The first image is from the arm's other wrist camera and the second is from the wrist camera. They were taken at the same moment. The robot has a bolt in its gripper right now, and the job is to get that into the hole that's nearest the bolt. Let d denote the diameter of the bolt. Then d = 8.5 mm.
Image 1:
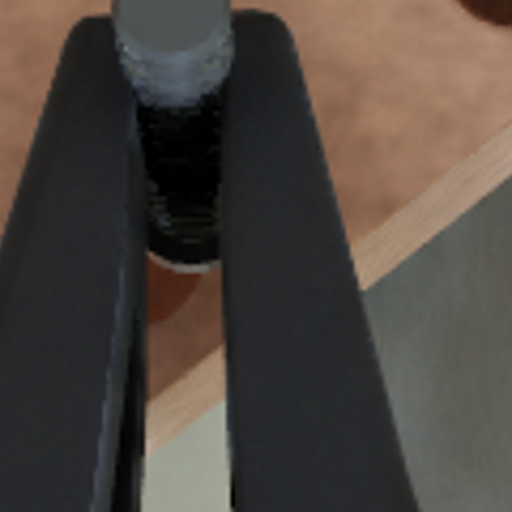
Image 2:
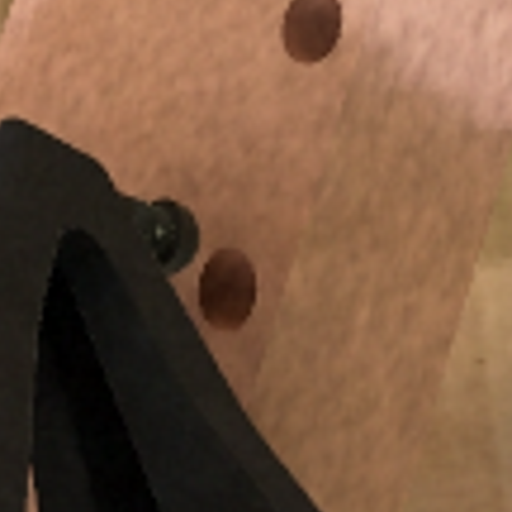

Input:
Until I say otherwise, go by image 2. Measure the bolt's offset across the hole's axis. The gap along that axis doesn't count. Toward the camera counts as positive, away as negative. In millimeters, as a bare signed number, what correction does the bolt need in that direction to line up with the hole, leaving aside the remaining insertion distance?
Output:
-3.6
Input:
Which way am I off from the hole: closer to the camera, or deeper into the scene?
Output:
Closer to the camera.
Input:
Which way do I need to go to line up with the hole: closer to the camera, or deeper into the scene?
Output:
Deeper into the scene.
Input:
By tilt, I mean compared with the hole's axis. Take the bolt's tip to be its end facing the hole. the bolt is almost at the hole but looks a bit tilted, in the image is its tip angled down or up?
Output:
its tip is angled down.
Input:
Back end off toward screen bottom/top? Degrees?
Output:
Toward screen top, 6°
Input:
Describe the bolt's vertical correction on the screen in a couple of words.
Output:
Move it down
